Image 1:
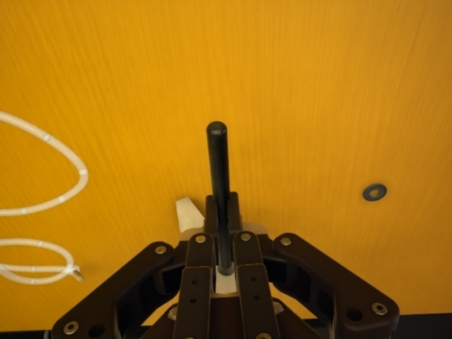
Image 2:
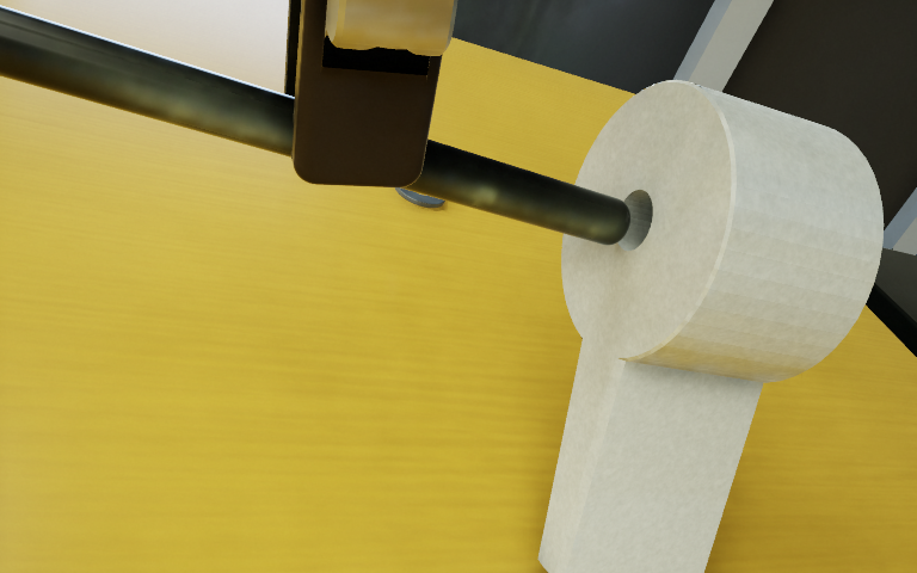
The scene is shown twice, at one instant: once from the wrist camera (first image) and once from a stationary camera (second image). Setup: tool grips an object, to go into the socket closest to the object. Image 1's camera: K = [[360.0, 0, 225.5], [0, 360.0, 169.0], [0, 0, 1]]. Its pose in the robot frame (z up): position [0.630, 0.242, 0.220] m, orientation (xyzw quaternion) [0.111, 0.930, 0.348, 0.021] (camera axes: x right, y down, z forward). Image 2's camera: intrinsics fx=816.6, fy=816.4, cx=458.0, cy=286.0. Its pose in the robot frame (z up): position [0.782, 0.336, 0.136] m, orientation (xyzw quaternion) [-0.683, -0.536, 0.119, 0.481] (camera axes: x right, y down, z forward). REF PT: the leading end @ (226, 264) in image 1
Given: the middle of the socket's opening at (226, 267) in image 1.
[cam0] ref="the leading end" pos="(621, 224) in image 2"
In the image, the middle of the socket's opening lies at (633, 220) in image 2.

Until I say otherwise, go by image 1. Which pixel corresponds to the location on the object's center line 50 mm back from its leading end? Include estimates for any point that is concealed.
(223, 220)
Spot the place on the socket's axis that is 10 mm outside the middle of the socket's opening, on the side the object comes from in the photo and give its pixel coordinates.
(226, 259)
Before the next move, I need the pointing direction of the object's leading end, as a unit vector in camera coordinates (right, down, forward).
[0.04, 0.71, 0.70]
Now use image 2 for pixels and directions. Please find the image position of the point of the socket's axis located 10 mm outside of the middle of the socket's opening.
(593, 210)
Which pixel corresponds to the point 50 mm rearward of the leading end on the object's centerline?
(403, 160)
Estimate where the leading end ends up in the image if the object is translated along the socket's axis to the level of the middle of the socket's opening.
(630, 226)
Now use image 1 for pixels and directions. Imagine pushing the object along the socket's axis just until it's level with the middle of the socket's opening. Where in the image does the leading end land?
(226, 265)
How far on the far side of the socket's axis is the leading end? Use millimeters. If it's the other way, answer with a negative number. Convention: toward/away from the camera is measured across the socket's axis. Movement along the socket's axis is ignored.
1.6
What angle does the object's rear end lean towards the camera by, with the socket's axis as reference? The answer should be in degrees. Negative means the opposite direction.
4
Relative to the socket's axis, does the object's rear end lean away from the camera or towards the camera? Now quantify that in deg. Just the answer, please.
Towards, 4°
